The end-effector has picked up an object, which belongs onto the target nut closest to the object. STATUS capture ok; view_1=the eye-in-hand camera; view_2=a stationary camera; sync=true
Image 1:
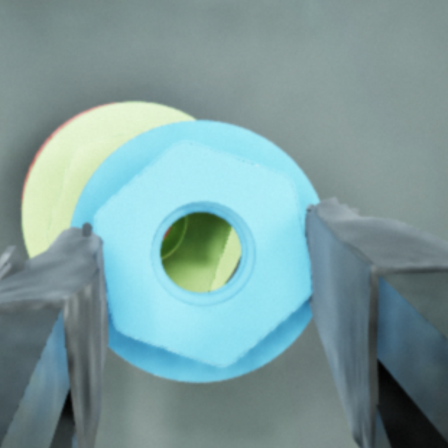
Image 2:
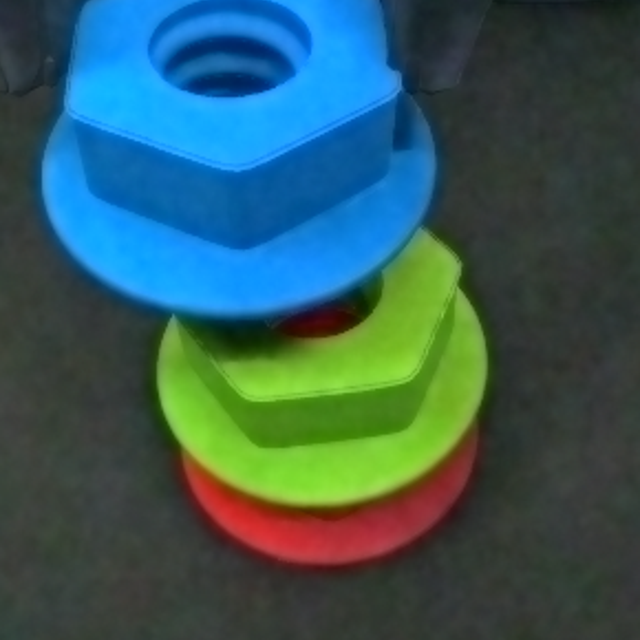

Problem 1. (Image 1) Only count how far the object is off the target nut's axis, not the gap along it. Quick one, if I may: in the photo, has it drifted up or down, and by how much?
Down, 3.6 mm

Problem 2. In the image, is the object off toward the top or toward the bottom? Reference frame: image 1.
Bottom

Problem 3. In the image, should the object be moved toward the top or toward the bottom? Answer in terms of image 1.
Top

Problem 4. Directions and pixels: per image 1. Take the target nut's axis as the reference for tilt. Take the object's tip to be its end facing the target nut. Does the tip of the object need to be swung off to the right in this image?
No.

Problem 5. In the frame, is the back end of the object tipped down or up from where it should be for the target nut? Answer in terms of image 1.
up

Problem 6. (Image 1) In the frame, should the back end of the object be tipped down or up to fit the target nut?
down

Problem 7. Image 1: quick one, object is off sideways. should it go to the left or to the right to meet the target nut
to the left
